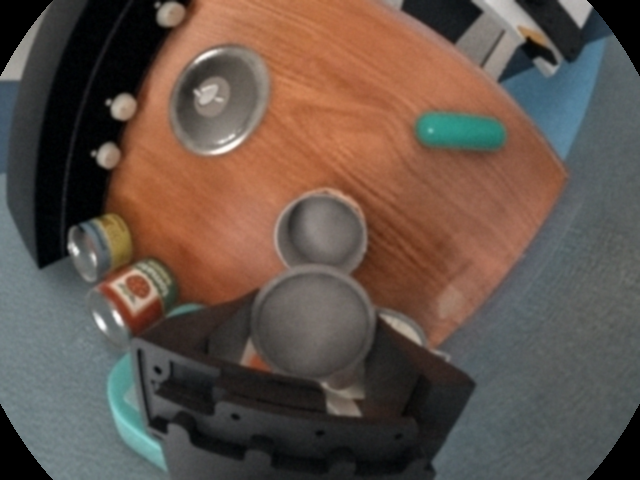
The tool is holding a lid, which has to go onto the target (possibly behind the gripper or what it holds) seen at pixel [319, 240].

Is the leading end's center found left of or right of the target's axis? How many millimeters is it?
Right, 12 mm
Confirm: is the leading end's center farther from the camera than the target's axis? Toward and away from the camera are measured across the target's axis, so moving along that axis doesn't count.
Yes
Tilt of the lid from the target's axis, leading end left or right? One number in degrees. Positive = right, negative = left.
-5
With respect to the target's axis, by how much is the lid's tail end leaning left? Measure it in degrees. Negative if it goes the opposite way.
-5
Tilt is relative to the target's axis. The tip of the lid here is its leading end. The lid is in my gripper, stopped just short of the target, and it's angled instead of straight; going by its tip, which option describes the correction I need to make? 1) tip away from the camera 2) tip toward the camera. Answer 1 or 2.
2
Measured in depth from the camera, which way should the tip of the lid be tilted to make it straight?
Toward the camera
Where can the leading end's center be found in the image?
(312, 324)
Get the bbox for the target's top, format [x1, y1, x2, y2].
[274, 193, 367, 283]
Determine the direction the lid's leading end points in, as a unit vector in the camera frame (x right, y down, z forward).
[-0.05, 0.02, 1.00]
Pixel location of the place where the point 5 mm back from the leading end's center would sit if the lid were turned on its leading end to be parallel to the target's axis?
(311, 330)
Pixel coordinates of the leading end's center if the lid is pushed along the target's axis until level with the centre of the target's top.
(322, 286)
